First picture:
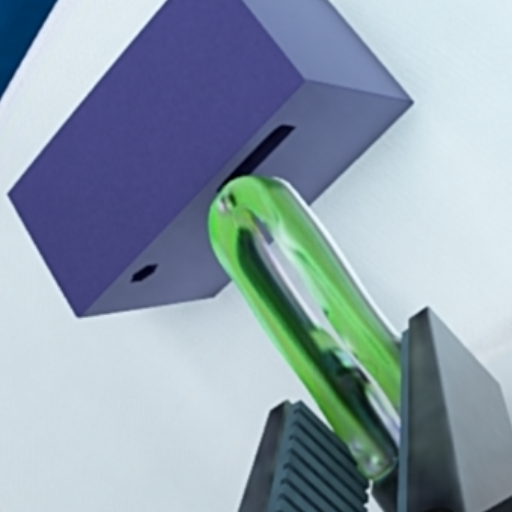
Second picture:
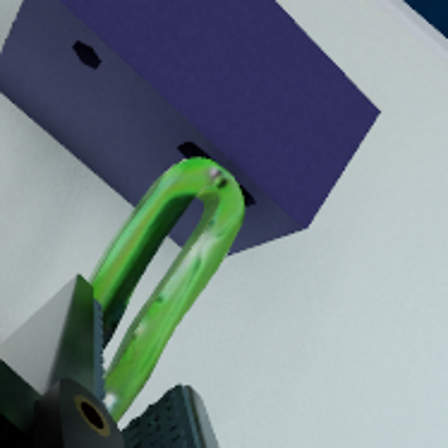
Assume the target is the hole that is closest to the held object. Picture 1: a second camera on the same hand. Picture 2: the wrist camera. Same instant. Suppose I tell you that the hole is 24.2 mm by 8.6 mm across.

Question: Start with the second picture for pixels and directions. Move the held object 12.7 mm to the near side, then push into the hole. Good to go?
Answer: No. That move goes the wrong way. Tilt the held object's back end 3° to the far side, pivoting on its leading end. Turn it 4° clockwise, as seen from its back end. Move the held object 12.7 mm to the far side. Then guide it straight in.

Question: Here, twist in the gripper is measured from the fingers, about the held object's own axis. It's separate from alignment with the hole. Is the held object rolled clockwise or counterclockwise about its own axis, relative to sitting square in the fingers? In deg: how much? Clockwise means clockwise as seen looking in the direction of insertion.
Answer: 10° counterclockwise
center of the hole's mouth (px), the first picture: x=254, y=160
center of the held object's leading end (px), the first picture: x=230, y=189
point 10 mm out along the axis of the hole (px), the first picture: x=278, y=193
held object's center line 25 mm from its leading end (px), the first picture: x=292, y=280
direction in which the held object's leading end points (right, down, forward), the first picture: [-0.54, -0.71, 0.45]
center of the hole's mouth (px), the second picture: x=217, y=174
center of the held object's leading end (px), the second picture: x=219, y=173
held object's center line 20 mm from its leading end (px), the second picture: x=177, y=237
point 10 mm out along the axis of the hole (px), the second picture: x=197, y=204
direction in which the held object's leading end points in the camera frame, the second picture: [0.51, -0.82, 0.27]
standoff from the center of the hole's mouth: 6.3 mm
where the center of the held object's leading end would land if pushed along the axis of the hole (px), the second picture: x=232, y=153
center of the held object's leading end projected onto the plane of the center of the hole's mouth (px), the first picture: x=215, y=167
